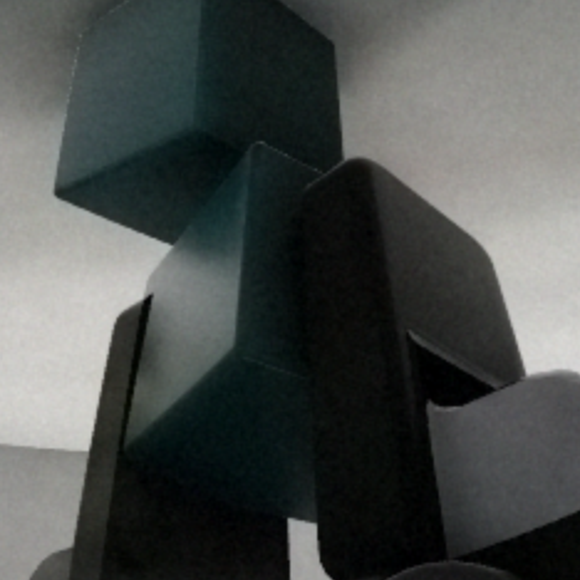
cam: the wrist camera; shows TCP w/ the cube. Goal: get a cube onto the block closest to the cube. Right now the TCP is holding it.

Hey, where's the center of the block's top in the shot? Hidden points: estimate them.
[199, 206]
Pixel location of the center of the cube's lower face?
[296, 259]
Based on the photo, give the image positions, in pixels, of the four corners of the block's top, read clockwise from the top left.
[47, 197], [198, 127], [352, 209], [200, 259]
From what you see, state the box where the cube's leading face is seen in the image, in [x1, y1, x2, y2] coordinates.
[146, 135, 455, 350]
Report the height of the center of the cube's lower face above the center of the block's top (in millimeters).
7
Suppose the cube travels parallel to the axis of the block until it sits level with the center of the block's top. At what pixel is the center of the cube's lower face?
[294, 202]
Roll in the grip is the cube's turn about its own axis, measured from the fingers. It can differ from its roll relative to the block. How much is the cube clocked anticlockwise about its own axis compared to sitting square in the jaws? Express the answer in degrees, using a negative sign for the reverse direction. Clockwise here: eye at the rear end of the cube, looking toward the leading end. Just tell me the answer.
15
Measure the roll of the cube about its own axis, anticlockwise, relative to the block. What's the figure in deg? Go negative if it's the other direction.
18
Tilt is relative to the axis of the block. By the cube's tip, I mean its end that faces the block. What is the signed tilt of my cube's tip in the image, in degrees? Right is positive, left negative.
3°
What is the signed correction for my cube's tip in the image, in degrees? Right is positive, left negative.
-3°
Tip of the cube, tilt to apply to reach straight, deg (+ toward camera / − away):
23°
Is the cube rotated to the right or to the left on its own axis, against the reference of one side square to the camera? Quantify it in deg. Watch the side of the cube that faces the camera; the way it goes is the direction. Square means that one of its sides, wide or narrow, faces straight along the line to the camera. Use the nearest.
32° right
